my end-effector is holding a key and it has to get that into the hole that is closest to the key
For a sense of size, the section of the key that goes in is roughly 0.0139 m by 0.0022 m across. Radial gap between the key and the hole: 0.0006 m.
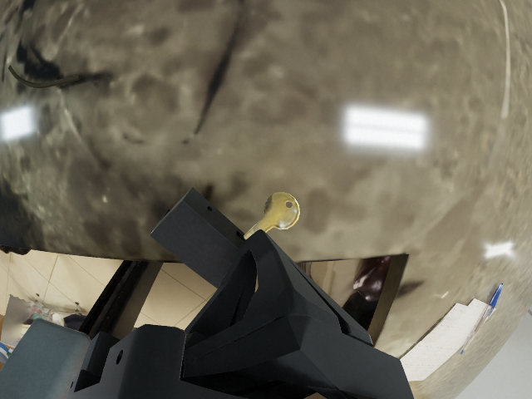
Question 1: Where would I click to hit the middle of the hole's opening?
[246, 240]
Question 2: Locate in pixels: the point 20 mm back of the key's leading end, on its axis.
[273, 217]
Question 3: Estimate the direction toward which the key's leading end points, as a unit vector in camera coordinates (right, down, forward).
[-0.71, 0.65, 0.27]
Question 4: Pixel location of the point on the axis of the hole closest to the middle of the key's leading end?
[250, 237]
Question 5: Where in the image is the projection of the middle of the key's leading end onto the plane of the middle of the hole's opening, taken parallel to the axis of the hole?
[242, 244]
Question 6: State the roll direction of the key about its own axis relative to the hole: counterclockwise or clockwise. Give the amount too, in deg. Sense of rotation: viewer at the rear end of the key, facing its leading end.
19 deg clockwise
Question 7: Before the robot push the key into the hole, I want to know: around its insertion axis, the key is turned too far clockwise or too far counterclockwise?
Too far clockwise
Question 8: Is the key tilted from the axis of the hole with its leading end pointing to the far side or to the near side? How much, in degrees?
9 deg to the near side
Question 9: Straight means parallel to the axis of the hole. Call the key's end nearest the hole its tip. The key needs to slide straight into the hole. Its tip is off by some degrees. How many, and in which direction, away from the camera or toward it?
9 degrees, toward the camera.
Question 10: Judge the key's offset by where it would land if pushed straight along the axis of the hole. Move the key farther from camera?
Yes
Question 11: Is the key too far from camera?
No
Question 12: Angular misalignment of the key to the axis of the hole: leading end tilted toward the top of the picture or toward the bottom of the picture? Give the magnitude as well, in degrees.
6 deg down
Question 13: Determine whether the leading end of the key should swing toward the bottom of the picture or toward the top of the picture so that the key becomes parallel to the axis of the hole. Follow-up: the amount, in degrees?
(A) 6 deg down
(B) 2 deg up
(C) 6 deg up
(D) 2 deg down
C
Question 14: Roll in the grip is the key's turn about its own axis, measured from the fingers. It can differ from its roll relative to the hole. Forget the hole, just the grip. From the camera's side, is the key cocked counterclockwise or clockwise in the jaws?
clockwise
